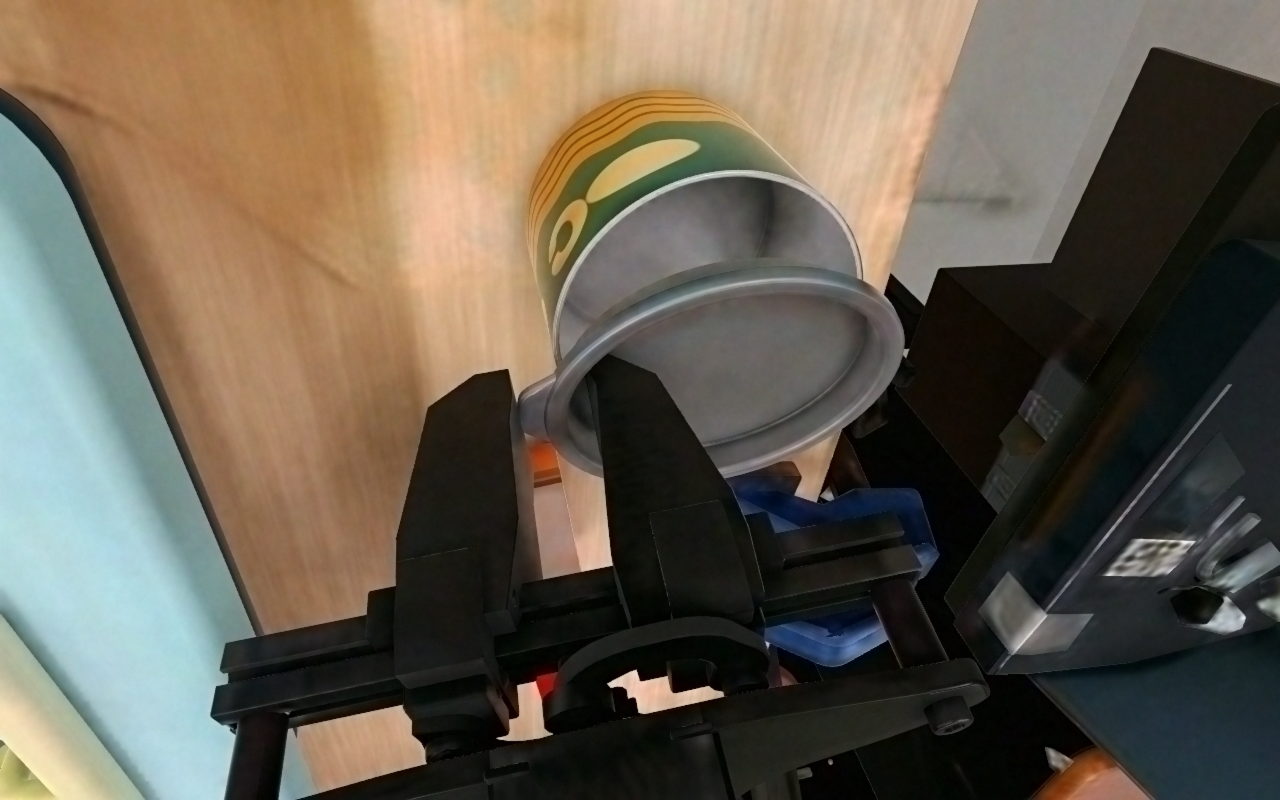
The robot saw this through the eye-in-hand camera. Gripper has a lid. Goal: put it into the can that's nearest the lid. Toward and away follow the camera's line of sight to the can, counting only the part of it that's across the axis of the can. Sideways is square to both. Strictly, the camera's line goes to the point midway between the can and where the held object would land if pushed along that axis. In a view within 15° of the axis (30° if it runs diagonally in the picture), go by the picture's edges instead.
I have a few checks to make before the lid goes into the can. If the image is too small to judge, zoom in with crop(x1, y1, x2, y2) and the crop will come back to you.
crop(320, 120, 980, 780)
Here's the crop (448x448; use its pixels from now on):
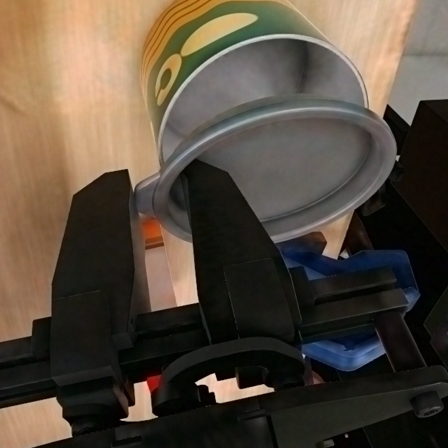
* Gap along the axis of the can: 9.9 mm
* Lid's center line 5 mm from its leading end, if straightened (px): (273,176)
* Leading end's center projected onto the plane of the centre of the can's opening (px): (257,146)
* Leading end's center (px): (267,165)

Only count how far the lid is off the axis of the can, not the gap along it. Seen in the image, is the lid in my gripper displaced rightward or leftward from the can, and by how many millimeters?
Leftward, 3.1 mm
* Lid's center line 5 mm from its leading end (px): (271,180)

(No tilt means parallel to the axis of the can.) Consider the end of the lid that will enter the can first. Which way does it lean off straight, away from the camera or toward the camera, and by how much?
Toward the camera, 16.2°

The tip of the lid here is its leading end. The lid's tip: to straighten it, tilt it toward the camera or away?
Away, by 16.2°.
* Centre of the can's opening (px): (266,140)

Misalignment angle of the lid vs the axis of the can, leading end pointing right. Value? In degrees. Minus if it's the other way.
9.7
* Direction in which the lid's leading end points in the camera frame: [-0.19, -0.83, 0.52]
